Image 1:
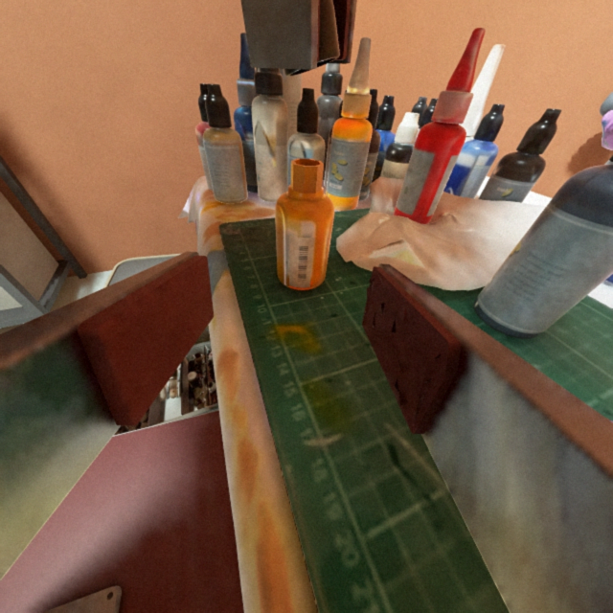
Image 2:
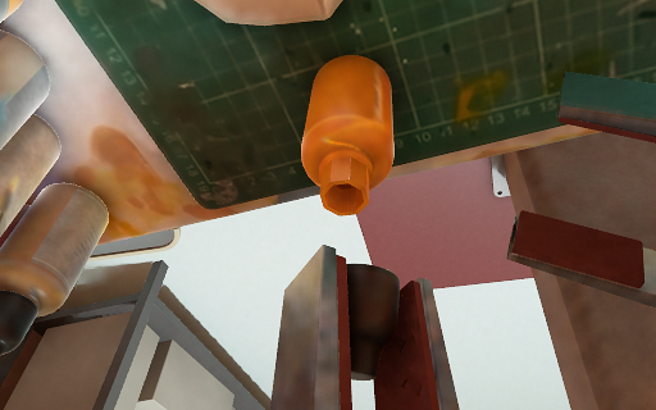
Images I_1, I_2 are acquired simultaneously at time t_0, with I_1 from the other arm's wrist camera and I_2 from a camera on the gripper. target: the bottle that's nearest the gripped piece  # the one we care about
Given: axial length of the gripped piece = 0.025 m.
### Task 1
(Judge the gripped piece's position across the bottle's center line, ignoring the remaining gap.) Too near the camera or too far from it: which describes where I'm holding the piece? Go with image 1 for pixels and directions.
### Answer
Too near the camera.

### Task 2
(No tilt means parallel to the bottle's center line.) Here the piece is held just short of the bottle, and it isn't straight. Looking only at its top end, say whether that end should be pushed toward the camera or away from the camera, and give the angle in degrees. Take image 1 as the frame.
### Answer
Toward the camera, 2.5°

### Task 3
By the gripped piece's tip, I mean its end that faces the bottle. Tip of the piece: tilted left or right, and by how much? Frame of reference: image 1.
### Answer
Right by 18.0°

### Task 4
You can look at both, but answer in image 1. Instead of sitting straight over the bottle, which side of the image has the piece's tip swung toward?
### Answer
Right

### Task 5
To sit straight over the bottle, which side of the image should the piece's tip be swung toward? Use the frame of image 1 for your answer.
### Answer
Left
